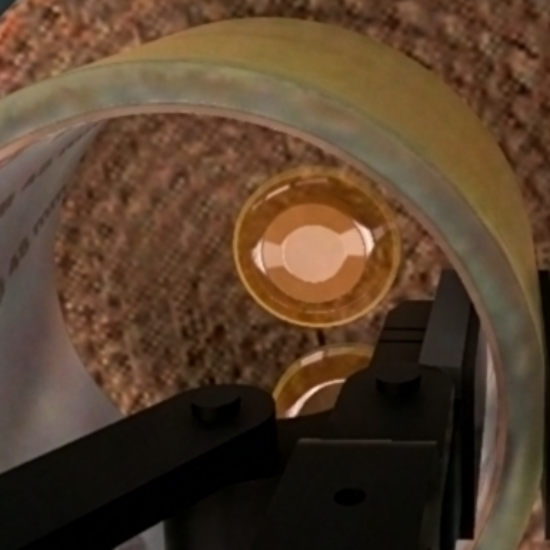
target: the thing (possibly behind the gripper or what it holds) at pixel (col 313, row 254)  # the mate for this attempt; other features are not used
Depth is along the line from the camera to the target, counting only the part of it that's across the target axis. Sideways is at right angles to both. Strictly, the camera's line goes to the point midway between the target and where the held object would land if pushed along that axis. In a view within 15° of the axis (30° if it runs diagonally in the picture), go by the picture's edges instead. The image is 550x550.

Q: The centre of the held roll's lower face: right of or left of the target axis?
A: left
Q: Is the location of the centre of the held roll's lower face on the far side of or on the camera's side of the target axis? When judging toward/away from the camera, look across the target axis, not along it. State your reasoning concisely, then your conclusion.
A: Leading end at (277, 274), target at (313, 254)
Gap along the axis ≈ 6.1 mm
Pushed straight on, it lands at (285, 263)
Its miss has a component of 21.7 px away from the camera
Scale that way ≈ 5.31 px/mm
Offset = 21.7 / 5.31 = 4.1 mm
Answer: far side
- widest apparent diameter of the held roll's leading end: 520 px
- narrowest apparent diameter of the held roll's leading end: 486 px
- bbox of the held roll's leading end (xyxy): [18, 18, 533, 507]
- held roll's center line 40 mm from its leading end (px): (215, 374)
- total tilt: 0°
